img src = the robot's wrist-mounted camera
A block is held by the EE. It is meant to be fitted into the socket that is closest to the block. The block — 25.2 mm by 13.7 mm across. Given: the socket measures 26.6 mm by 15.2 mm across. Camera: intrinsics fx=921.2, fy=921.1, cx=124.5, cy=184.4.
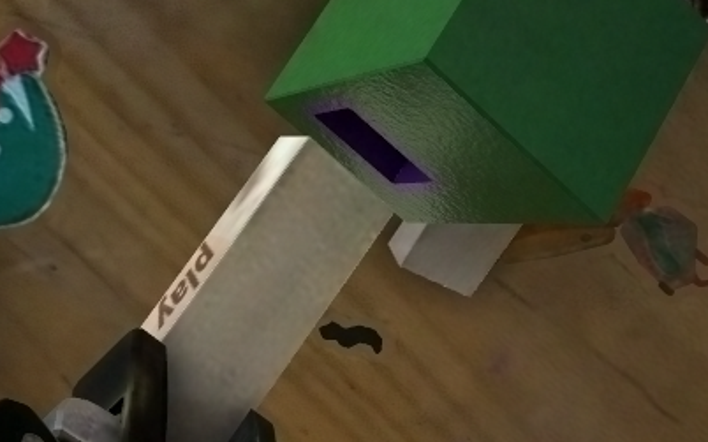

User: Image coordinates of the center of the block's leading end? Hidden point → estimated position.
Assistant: (337, 172)

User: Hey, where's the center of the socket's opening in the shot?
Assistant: (372, 147)

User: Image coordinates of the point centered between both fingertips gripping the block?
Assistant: (171, 401)

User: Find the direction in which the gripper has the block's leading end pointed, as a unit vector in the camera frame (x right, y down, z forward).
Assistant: [0.60, -0.79, 0.13]

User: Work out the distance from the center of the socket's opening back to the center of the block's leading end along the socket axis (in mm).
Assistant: 14.7 mm

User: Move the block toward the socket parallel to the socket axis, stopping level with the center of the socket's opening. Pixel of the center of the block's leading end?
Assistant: (372, 117)

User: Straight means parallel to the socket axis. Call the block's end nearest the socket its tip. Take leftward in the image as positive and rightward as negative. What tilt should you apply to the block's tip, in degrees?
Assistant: 3°

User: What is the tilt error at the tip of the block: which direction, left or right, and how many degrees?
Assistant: Right, 3°

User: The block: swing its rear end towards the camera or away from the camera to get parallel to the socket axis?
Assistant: towards

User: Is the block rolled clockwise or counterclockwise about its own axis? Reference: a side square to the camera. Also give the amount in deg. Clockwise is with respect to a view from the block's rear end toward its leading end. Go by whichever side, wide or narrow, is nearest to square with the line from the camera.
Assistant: clockwise, 25 degrees

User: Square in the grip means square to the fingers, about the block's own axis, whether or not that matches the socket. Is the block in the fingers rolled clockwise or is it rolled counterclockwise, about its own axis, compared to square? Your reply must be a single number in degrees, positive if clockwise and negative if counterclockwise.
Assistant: 0

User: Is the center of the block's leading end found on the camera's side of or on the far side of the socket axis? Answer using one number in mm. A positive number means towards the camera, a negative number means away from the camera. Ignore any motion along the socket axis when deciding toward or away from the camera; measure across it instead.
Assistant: 14.1

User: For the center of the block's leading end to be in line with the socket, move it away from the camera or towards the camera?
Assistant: away
